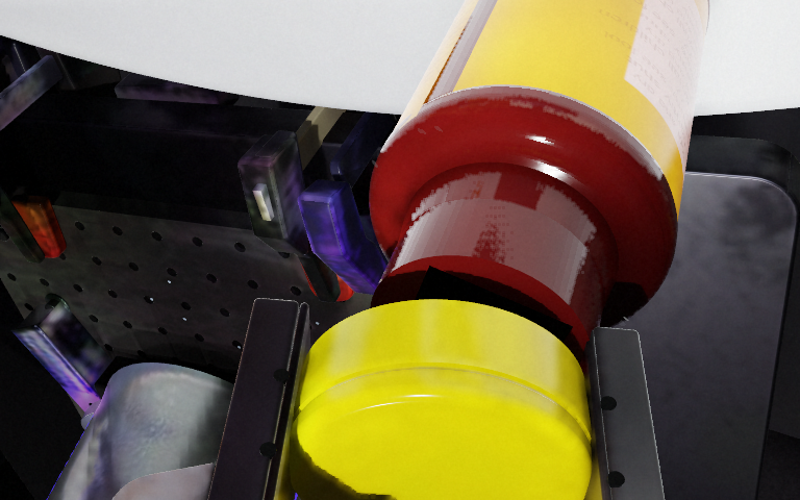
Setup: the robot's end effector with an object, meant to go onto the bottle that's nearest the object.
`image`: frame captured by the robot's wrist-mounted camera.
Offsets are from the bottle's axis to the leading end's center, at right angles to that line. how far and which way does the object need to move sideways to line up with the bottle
2.2 mm right
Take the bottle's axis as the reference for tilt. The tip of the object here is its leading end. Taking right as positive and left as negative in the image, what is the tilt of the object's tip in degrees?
-13°
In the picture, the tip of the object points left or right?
left
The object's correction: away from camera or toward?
Toward the camera.
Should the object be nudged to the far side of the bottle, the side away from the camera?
No
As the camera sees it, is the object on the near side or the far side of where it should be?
the far side
